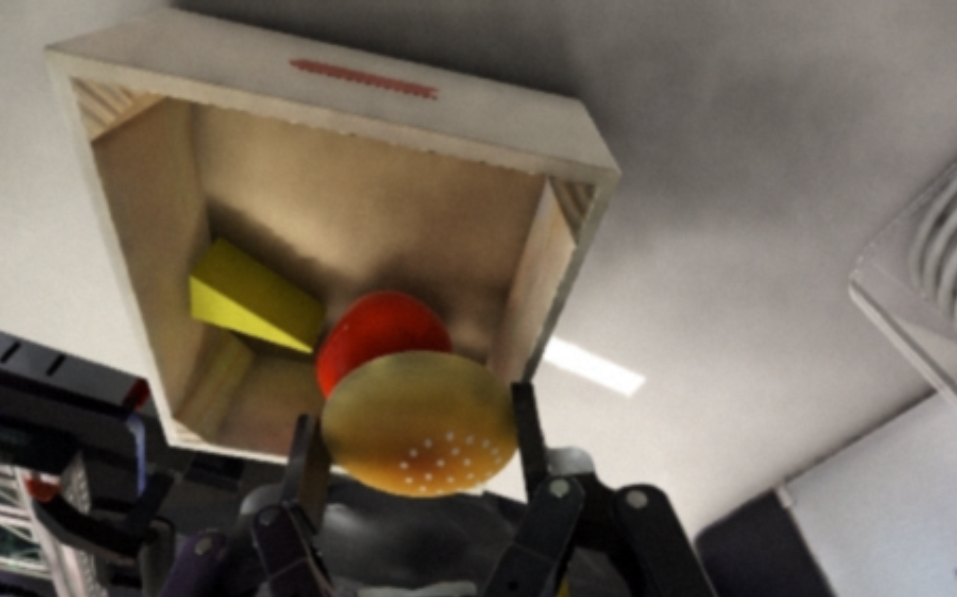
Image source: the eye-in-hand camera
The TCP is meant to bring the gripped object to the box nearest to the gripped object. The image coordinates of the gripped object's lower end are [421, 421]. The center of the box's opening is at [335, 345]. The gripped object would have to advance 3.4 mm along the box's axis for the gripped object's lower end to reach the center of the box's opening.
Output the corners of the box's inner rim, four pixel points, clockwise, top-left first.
[68, 73], [600, 186], [476, 488], [176, 440]

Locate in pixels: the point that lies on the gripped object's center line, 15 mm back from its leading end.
[421, 455]

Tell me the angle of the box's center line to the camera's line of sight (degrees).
39°

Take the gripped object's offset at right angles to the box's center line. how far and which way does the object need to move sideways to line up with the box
33.6 mm left

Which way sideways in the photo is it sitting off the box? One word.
right

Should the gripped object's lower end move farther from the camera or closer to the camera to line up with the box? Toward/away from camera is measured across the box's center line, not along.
closer

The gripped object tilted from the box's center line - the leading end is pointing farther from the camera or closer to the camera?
closer

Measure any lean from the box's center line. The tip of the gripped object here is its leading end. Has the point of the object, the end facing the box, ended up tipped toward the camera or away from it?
Toward the camera

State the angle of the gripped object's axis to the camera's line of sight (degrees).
49°

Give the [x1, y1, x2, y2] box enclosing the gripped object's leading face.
[326, 348, 516, 476]

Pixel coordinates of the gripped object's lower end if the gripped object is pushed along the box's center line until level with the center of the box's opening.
[422, 414]

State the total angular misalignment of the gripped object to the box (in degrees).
5°

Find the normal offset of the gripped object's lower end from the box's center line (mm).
40.7 mm
